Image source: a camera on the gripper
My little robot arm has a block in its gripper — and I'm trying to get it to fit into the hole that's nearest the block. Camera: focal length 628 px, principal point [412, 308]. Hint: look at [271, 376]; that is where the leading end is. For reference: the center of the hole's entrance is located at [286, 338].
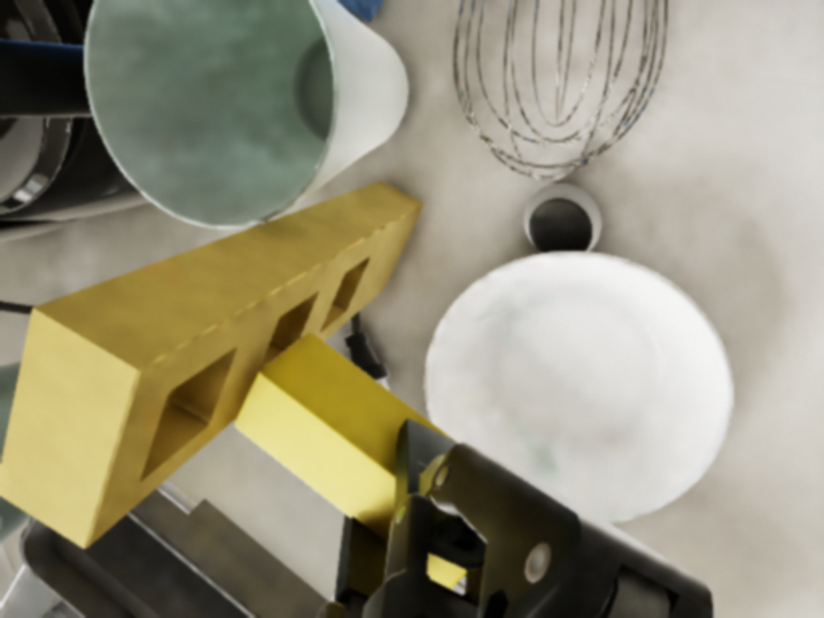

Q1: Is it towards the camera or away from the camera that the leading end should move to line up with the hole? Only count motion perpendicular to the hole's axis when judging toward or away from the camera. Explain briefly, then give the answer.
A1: Leading end at [271, 376], hole at [286, 338]
Gap along the axis ≈ 3.5 mm
Pushed straight in, it lands at [262, 371]
Its miss has a component of 3.6 px towards the camera
Scale that way ≈ 0.79 px/mm
Offset = 3.6 / 0.79 = 4.6 mm
Answer: Away
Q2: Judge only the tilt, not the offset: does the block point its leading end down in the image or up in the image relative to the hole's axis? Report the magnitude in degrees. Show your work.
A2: Leading end at [271, 376]
30 mm back along its center line: [346, 434]
If it were straight, that would be at [353, 423]
The difference has a component of 12.6 px down in the image
At about 3.28 px/mm, that's 12.6 / 3.28 = 3.8 mm
Its rear end leans asin(3.8 / 30) = 7° that way, so its leading end points up in the image
Answer: Up, 7°
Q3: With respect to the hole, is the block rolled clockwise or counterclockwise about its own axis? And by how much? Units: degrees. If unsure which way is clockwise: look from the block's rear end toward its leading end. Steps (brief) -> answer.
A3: Across its leading end, its midline runs from [244, 399] to [296, 356]
Matched to the hole, that would run from [247, 394] to [293, 361]
So it's rolled about 9° counterclockwise
Answer: Counterclockwise, 9°
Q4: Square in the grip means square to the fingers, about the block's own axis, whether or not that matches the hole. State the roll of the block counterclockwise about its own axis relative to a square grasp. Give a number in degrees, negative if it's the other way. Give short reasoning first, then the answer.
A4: Across its leading end, its midline runs from [244, 399] to [296, 356]
Square in the fingers, that would run from [248, 391] to [291, 364]
So it's rolled about 14° counterclockwise
Answer: 14
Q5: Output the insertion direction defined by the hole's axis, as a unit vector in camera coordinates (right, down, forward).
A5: [-0.87, -0.48, 0.10]
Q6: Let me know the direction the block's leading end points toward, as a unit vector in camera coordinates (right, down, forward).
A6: [-0.80, -0.59, 0.11]
